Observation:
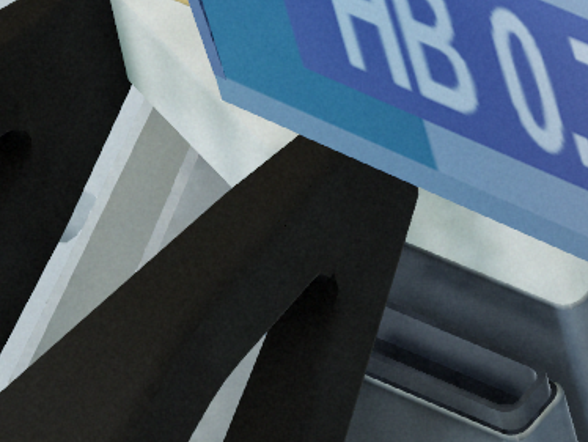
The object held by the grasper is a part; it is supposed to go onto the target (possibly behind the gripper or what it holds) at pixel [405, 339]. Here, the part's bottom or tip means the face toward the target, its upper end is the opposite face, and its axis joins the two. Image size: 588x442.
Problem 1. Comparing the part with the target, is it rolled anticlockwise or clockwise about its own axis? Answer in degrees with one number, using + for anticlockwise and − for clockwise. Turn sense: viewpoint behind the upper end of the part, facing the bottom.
-20

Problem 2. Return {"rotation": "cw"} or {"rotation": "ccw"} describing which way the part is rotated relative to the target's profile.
{"rotation": "cw"}

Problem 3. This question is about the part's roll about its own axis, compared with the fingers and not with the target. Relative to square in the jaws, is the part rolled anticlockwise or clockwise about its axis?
Clockwise

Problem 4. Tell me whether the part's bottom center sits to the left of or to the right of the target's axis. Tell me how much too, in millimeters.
Left, 9 mm

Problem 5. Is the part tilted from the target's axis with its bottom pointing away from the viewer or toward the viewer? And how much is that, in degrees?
Toward, 2 deg

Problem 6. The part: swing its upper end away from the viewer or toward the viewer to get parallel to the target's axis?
Toward

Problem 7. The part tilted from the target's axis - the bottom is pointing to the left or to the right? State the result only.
Left

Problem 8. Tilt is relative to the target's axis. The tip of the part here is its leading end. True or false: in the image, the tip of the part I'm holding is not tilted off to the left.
False

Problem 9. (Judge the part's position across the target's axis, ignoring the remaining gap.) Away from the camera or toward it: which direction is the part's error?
Away from the camera.

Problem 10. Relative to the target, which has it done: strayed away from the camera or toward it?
away
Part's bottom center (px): (243, 143)
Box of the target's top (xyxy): [271, 271, 541, 408]
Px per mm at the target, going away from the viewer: 7.6
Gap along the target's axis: 19 mm
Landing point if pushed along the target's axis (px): (287, 286)
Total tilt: 4 deg
